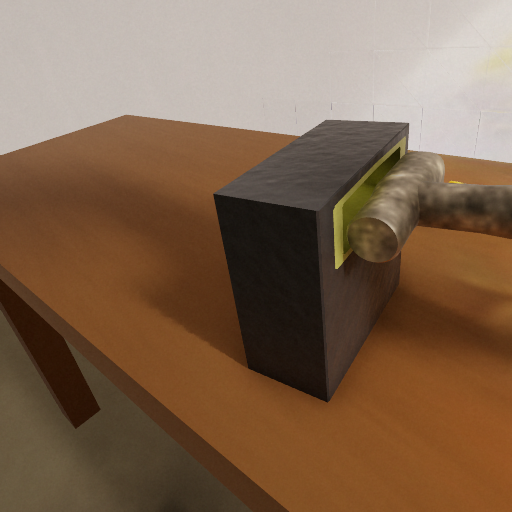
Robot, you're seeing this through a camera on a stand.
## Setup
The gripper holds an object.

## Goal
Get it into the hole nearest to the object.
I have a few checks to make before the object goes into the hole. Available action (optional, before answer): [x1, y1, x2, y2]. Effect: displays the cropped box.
[262, 70, 512, 320]
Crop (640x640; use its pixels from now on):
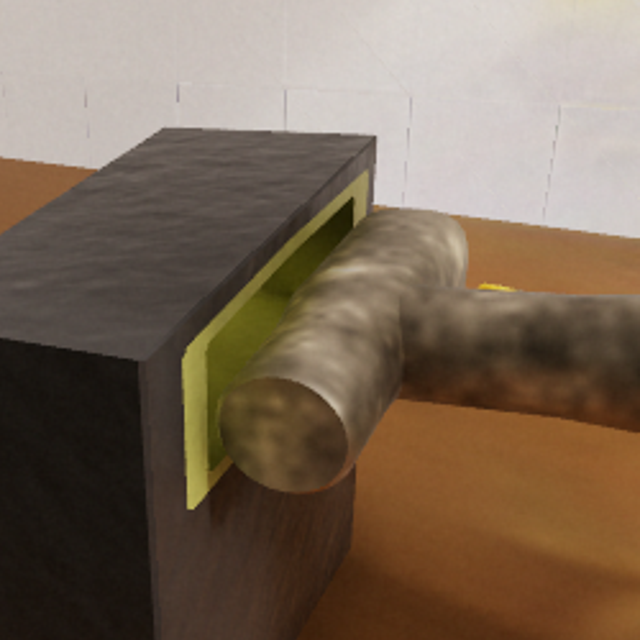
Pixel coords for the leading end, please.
(285, 331)
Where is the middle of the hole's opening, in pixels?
(288, 321)
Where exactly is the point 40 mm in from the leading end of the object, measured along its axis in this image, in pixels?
(565, 356)
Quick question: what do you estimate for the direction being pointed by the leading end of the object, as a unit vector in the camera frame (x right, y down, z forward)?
[-0.82, -0.16, 0.55]
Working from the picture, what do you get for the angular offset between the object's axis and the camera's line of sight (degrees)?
71.3 degrees
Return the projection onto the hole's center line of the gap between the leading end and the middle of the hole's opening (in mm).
0.7 mm
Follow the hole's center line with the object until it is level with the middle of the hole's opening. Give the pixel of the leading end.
(281, 331)
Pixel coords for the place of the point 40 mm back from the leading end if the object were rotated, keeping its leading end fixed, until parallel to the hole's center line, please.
(562, 370)
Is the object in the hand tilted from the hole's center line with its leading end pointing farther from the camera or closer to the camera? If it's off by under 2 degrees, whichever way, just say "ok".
ok
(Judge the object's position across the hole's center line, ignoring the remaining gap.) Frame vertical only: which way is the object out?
Toward the bottom
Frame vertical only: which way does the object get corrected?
Toward the top
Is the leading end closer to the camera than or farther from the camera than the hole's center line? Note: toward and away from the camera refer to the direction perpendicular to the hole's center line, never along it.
closer
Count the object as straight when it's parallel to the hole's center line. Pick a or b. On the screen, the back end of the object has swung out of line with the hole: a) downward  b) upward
b
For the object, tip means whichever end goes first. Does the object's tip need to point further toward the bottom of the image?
No
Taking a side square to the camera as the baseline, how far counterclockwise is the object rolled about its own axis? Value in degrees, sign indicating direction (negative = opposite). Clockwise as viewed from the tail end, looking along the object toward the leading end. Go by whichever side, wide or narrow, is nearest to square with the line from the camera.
26.9
